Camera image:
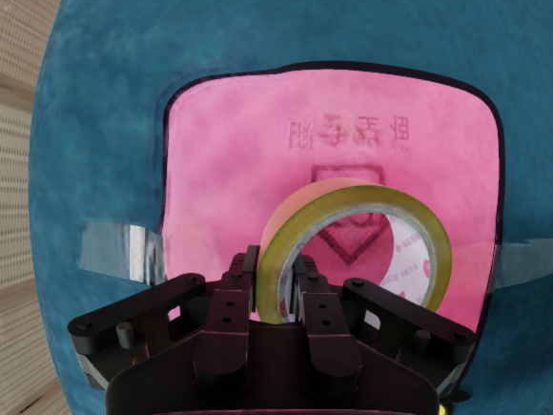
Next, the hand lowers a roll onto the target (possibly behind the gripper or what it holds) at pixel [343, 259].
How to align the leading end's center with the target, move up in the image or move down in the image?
Down
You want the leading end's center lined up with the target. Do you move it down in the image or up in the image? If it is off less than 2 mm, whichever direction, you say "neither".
Down
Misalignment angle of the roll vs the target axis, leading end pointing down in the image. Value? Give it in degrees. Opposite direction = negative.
-6
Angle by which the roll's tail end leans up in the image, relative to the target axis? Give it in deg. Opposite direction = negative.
-6
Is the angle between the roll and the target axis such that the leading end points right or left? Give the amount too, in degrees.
Left, 5 degrees
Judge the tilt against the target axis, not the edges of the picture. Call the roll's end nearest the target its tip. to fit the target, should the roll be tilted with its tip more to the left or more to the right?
right
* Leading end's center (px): (341, 253)
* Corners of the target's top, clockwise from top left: (171, 72), (493, 89), (457, 389), (173, 386)
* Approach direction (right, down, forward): [0.13, 0.00, 0.99]
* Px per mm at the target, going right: 1.3
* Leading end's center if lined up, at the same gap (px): (350, 271)
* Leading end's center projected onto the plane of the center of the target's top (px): (334, 244)
